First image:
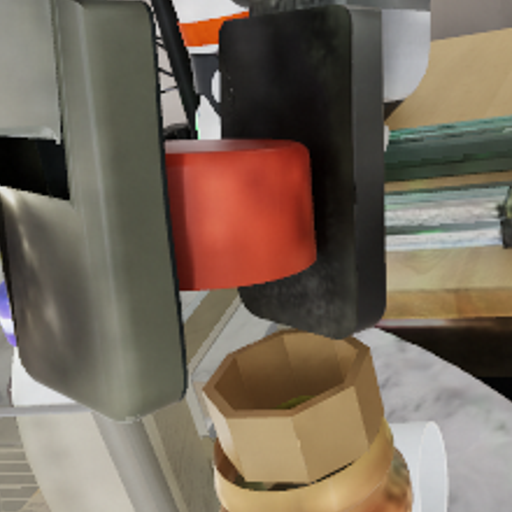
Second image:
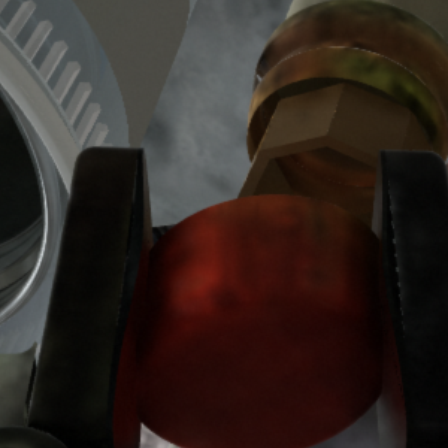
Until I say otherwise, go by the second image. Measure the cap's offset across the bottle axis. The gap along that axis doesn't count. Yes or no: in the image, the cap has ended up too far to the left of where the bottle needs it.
Yes
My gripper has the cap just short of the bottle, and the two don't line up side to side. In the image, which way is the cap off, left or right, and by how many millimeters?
Left, 4.4 mm
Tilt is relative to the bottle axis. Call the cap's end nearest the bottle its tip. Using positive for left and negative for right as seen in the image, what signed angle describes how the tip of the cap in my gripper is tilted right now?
15°
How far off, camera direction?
2.1 mm too close to the camera.
